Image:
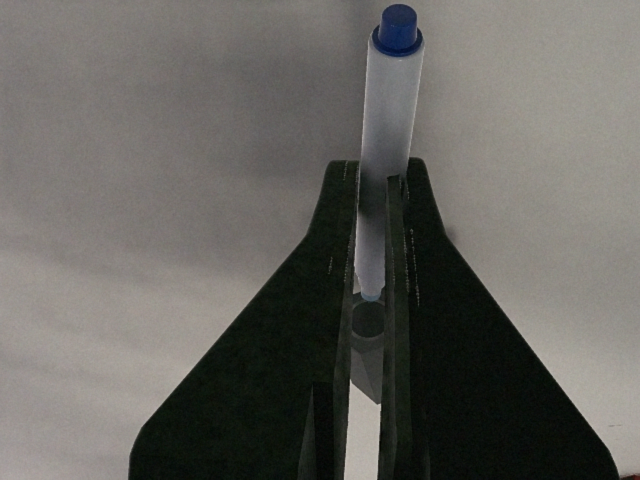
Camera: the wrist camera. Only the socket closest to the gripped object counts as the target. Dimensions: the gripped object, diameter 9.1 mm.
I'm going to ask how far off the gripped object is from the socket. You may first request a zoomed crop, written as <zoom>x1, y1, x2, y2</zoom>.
<zoom>310, 210, 470, 370</zoom>
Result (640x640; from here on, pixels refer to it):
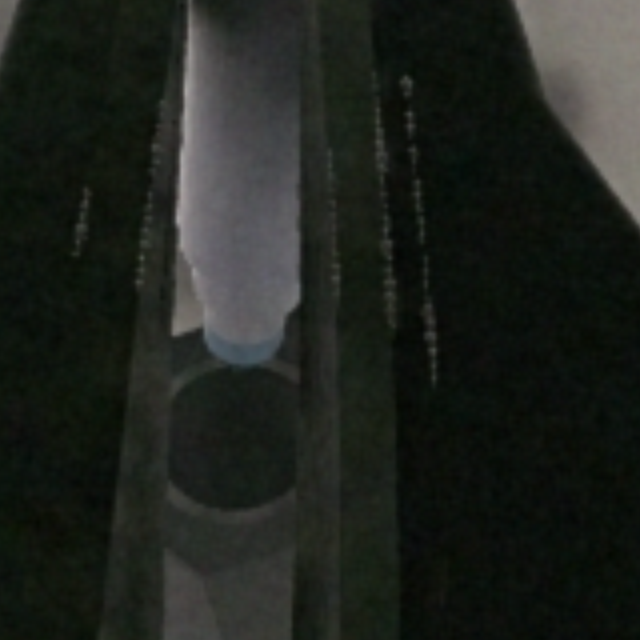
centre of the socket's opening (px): [237, 436]
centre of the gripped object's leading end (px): [239, 361]
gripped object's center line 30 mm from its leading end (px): [266, 101]
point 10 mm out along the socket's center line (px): [216, 362]
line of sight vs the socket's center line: 28 degrees
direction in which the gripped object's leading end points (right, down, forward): [0.01, 0.55, 0.83]
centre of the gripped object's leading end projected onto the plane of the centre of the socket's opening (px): [247, 387]
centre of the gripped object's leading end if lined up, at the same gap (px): [230, 410]
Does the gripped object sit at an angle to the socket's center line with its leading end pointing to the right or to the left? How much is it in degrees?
left, 10 degrees
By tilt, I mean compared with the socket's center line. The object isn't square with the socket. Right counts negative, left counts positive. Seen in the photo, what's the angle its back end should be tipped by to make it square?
10°
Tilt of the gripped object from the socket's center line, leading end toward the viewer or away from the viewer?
away
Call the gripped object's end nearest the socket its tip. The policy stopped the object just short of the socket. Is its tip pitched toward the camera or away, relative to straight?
Its tip is pitched away from the camera.
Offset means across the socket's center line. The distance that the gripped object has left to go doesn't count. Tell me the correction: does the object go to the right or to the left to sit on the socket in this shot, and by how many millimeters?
To the left, 1.4 millimeters
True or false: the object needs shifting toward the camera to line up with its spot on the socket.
True
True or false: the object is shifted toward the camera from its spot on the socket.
False
